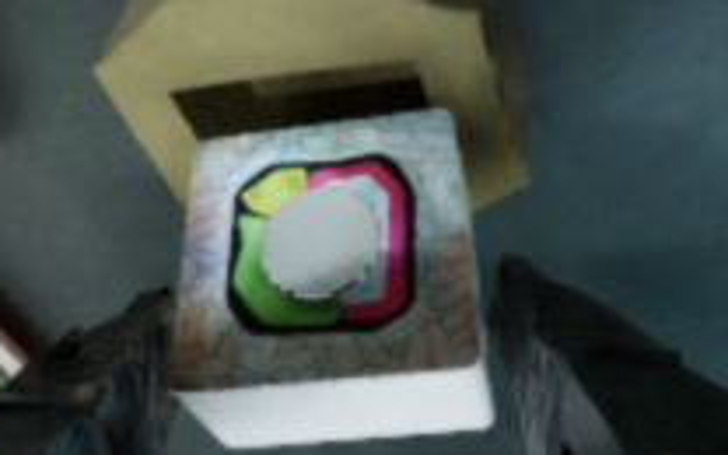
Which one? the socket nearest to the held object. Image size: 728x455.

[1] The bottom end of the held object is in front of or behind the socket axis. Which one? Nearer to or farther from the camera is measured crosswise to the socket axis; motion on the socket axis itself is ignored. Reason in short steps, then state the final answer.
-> Leading end at [336, 164], socket at [310, 129]
Gap along the axis ≈ 4.1 mm
Pushed straight in, it lands at [340, 144]
Its miss has a component of 7.1 px away from the viewer
Scale that way ≈ 4.33 px/mm
Offset = 7.1 / 4.33 = 1.6 mm
So: Behind
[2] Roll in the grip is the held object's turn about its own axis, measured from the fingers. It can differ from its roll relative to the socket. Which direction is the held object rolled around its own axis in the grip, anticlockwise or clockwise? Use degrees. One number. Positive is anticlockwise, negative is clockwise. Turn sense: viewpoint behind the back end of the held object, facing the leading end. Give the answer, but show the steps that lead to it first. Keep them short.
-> Across its leading end, its midline runs from [218, 179] to [459, 149]
Square in the fingers, that would run from [214, 170] to [460, 159]
So it's rolled about 8° anticlockwise
So: 8
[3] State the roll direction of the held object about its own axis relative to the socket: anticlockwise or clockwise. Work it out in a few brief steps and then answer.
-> Across its leading end, its midline runs from [218, 179] to [459, 149]
Matched to the socket, that would run from [223, 187] to [456, 140]
So it's rolled about 7° clockwise
So: Clockwise
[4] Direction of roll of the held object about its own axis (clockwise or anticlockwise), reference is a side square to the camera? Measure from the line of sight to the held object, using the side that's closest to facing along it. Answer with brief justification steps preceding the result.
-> Across its leading end, its midline runs from [218, 179] to [459, 149]
Square to the camera, that would run from [213, 166] to [459, 163]
So it's rolled about 12° anticlockwise
So: Anticlockwise
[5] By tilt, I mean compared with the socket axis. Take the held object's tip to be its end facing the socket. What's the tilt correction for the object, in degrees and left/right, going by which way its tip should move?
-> 11° right
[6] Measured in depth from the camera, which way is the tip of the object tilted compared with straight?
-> Toward the camera
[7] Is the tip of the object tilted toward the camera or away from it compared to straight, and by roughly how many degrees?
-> Toward the camera, 5°
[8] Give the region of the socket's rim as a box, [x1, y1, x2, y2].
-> [166, 57, 453, 189]
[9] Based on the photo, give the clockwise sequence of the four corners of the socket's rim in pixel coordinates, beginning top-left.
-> [166, 90], [412, 57], [453, 169], [227, 189]
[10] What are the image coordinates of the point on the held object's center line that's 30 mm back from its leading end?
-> [338, 362]
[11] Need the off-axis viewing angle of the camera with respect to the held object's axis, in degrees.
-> 56°
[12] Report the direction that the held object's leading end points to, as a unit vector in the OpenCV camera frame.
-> [-0.01, -0.76, 0.65]
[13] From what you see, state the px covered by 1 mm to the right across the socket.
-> 6.6
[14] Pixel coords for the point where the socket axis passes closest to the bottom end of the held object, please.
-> [305, 150]
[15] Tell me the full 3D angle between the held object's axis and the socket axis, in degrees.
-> 12°
